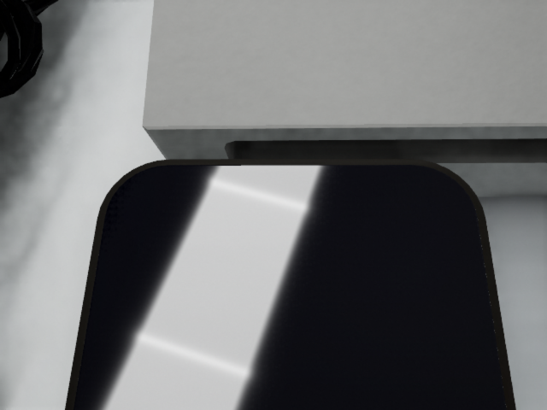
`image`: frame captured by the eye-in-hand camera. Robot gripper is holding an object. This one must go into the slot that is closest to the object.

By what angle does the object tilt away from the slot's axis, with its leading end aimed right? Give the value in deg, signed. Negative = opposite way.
-0.9

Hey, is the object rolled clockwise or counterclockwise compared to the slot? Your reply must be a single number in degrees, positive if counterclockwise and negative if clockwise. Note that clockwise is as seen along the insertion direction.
-0.9

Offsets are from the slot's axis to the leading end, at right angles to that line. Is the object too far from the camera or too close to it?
Too close to the camera, by 10 mm.

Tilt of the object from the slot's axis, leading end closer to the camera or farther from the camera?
farther

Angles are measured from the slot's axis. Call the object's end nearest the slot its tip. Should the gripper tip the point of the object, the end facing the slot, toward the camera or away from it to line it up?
Toward the camera
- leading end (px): (289, 166)
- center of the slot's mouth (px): (400, 152)
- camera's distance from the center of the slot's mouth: 11.3 cm
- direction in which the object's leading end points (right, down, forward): [0.02, -0.92, 0.40]
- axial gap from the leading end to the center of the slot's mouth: 6 mm
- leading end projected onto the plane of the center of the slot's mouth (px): (289, 138)
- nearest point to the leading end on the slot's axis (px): (401, 178)
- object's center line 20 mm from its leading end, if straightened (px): (288, 266)
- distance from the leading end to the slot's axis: 25 mm
